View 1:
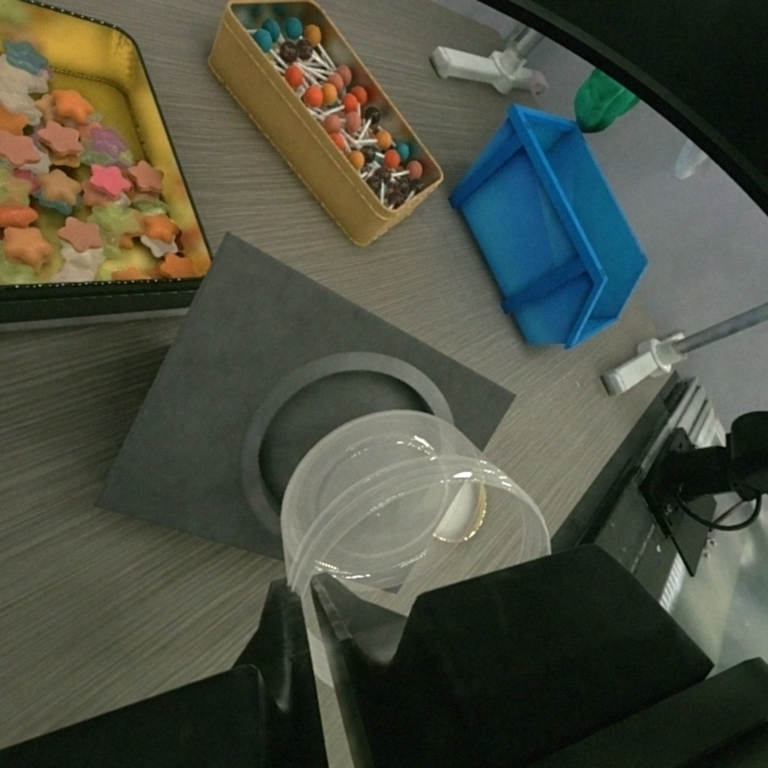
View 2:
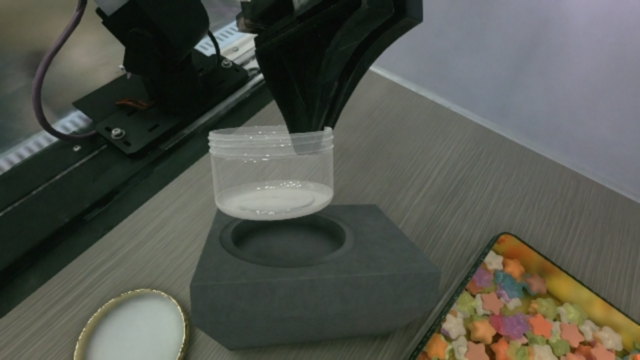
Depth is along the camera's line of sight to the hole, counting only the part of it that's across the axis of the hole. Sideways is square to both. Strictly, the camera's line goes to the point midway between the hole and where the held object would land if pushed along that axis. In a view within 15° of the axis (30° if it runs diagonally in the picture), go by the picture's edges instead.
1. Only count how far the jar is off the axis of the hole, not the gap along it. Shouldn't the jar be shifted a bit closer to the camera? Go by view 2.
Yes
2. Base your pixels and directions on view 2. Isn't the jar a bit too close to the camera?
No
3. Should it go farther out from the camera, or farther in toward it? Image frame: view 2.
Farther in toward the camera, 1.7 mm.
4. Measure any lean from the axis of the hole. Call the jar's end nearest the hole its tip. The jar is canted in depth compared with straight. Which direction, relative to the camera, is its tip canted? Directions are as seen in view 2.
Toward the camera
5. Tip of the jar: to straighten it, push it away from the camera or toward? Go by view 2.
Away
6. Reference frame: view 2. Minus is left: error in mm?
-9.9 mm
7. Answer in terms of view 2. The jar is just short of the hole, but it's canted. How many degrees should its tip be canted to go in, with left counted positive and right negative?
+4°
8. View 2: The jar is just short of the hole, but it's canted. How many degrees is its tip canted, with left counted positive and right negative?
-4°
